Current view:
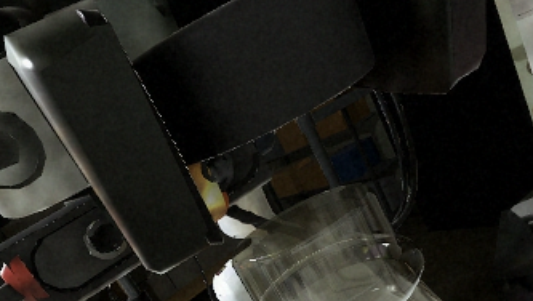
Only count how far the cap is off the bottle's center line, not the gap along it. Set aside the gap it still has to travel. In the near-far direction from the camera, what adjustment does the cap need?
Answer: Move it farther from the camera.
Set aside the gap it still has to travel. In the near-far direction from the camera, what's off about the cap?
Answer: It's too near the camera.
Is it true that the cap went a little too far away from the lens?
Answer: No
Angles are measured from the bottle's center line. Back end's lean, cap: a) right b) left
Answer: a
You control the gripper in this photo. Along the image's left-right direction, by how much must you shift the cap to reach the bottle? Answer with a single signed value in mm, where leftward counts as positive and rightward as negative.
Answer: +3 mm
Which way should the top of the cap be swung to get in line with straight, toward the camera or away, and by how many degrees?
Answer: Away from the camera, 8°
